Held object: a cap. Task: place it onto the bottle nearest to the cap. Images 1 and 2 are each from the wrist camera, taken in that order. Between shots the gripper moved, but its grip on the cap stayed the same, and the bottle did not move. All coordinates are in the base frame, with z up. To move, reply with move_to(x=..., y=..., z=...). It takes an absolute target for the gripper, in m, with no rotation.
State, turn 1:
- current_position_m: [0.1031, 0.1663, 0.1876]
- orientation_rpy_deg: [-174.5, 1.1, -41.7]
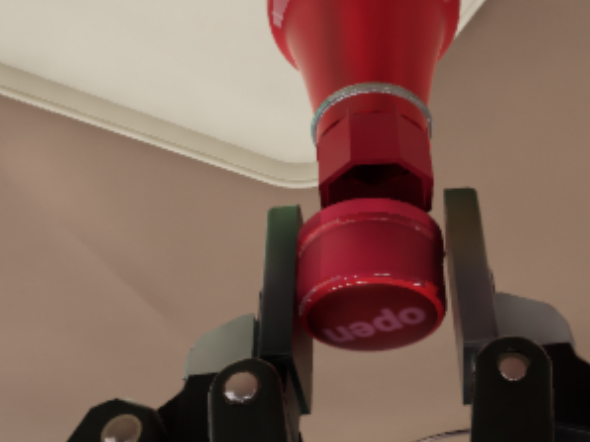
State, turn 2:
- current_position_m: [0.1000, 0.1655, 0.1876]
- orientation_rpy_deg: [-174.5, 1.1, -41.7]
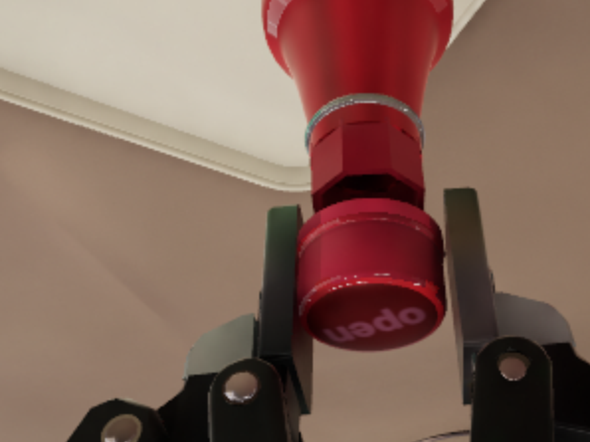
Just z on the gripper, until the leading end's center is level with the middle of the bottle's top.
move_to(x=0.1000, y=0.1655, z=0.1805)
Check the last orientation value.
[-174.5, 1.1, -41.7]
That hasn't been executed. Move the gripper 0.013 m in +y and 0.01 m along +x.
move_to(x=0.1100, y=0.1785, z=0.1876)
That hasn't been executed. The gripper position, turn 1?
[0.1031, 0.1663, 0.1876]
